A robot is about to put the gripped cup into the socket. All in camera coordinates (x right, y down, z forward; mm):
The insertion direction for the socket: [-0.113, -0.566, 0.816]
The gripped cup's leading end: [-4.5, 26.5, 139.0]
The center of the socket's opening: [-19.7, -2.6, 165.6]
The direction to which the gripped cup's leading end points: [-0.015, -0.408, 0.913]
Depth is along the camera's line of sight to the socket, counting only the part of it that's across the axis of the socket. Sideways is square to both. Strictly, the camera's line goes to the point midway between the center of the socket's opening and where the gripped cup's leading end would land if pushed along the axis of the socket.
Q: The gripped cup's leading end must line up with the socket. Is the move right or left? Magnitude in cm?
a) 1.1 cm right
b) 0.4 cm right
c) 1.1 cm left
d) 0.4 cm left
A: c
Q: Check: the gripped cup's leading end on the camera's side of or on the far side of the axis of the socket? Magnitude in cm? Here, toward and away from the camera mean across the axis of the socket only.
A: Far side, 0.9 cm
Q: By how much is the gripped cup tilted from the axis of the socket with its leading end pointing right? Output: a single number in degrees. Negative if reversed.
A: 5
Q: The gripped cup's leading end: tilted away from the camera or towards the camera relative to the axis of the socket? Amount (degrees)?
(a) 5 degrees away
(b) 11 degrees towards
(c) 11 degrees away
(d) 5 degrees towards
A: c
